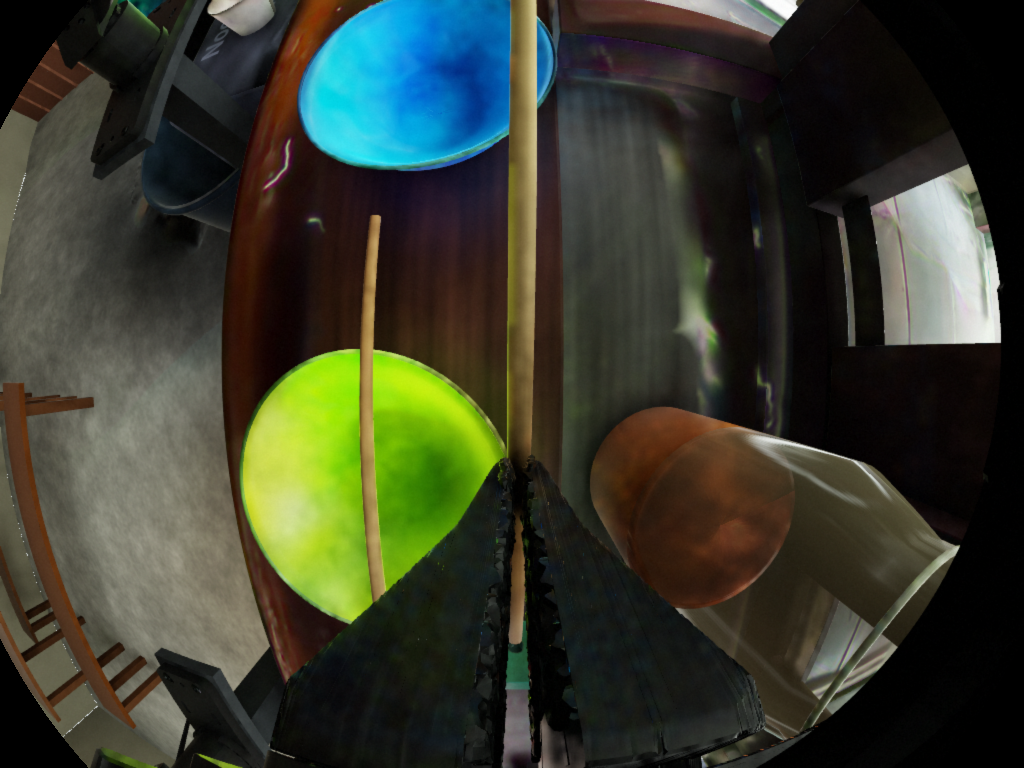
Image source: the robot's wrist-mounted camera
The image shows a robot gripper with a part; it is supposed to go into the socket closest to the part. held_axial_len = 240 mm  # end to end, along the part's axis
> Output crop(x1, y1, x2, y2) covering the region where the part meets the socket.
crop(460, 600, 560, 700)
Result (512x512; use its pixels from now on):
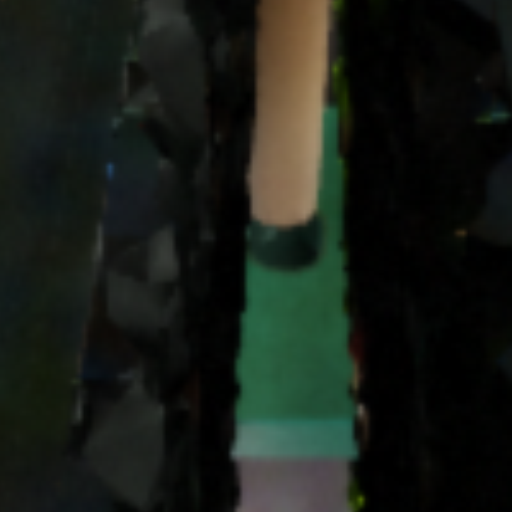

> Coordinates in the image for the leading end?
(281, 194)

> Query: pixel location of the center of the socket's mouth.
(286, 236)

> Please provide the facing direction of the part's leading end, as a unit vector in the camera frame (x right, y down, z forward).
[0.00, 0.86, 0.52]

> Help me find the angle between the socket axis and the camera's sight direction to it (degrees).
21.1

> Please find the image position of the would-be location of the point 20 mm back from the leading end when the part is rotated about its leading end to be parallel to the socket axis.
(283, 107)

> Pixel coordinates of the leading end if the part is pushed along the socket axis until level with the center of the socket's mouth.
(280, 270)

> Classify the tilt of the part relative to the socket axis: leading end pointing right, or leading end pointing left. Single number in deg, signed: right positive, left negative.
-0.2

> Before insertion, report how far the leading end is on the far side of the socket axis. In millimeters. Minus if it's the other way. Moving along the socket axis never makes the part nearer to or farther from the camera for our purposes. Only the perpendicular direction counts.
-3.9

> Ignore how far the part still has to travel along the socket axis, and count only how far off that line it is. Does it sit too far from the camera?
No.
